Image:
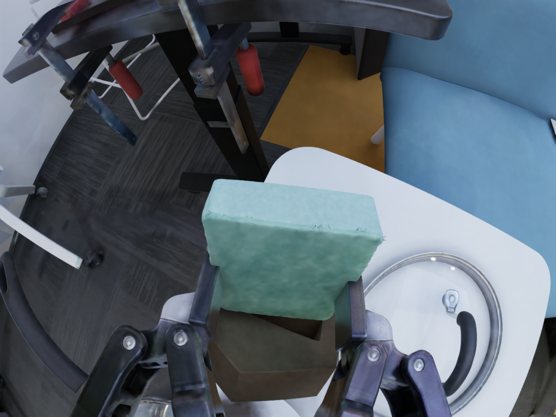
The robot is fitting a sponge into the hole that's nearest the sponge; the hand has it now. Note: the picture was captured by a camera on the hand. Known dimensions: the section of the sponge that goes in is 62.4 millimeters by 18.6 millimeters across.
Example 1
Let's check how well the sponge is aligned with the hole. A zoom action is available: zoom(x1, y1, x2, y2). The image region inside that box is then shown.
zoom(80, 107, 390, 417)
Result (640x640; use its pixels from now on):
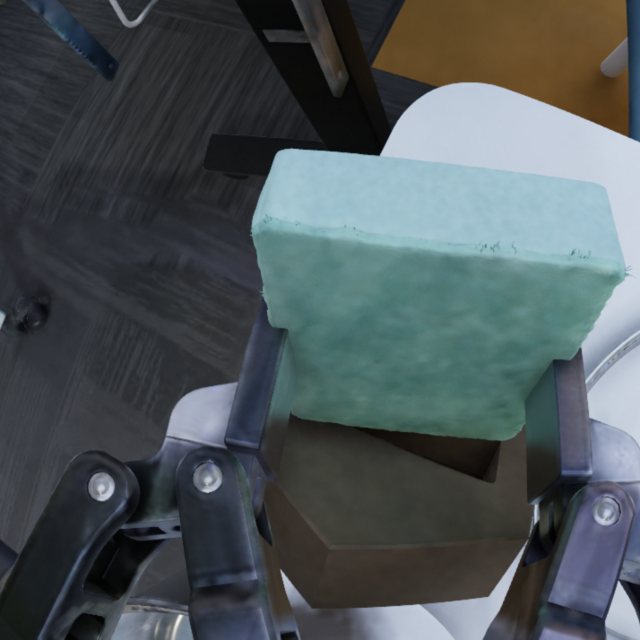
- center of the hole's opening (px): x=398, y=424
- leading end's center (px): x=404, y=406
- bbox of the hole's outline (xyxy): [291, 371, 500, 481]
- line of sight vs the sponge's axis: 23°
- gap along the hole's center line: 10.9 mm
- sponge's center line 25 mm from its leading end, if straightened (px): x=427, y=334
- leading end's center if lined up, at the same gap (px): x=407, y=396
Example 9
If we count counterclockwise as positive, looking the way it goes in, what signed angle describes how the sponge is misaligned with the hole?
18°
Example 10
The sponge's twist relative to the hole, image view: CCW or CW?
CCW
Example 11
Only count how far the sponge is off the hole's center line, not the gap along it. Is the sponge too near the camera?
Yes
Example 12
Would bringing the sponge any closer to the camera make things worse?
Yes
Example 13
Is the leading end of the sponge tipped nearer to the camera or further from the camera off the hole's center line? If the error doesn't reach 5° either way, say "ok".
further
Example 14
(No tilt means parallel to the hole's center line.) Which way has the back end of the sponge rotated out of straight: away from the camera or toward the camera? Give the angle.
Toward the camera, 29°
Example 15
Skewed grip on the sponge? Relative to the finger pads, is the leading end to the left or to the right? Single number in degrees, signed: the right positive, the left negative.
0
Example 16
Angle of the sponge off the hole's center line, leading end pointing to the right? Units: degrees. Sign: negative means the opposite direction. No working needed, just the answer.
2
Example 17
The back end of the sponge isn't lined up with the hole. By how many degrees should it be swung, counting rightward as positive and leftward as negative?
+2°
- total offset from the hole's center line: 4.6 mm
